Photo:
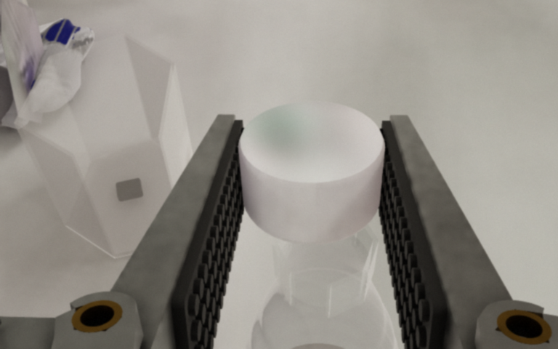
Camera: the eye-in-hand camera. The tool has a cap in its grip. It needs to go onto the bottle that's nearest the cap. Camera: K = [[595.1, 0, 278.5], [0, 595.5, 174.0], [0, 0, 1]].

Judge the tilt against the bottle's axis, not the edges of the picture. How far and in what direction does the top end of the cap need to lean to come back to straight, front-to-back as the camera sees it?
10° toward the camera

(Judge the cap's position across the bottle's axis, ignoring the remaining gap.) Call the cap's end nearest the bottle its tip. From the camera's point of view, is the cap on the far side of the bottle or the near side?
The far side

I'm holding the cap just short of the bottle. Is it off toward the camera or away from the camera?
It's off away from the camera.

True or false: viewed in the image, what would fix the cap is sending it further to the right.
True

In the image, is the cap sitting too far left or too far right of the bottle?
Left

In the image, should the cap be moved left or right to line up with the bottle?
Right
